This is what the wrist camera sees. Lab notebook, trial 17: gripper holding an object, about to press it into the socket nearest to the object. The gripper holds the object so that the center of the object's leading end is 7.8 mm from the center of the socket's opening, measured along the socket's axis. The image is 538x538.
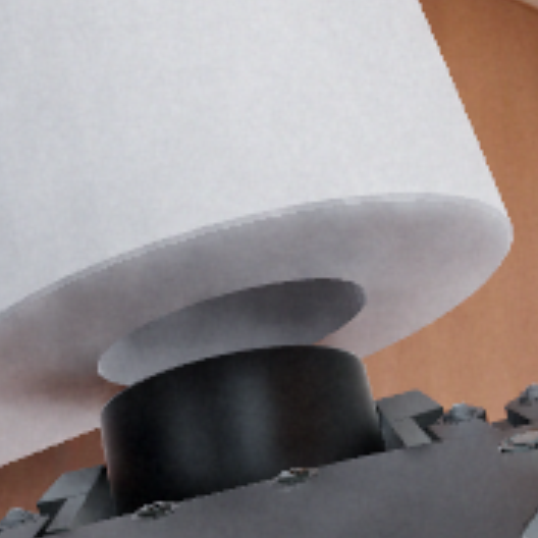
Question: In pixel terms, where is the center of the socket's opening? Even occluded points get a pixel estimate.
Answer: (233, 337)
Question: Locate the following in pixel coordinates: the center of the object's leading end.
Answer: (232, 395)
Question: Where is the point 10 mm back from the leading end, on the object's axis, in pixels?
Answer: (245, 454)
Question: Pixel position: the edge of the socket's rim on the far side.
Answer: (242, 370)
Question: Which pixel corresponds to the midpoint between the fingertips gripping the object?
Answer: (251, 483)
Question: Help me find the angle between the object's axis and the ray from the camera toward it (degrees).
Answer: 73.1°
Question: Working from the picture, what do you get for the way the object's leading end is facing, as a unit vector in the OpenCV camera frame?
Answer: [-0.20, -0.85, 0.48]
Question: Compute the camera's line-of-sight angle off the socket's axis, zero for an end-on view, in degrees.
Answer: 74.0°
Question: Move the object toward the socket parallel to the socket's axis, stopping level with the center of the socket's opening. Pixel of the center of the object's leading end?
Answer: (219, 350)
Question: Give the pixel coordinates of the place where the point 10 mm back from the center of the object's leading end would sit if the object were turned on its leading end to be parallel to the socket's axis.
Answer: (249, 454)
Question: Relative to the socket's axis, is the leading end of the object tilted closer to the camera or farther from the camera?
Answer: Farther
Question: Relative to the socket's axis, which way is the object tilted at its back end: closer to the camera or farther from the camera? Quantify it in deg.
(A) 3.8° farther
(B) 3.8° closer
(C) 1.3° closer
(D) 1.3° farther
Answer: B
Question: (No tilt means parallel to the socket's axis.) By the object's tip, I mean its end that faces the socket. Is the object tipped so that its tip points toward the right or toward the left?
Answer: Its tip points toward the right.
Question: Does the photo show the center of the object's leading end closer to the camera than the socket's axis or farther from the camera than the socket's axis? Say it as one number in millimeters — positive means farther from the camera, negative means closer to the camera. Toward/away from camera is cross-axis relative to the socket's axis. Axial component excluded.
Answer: +5
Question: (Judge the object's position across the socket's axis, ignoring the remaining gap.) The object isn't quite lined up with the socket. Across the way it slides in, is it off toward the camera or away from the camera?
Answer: away
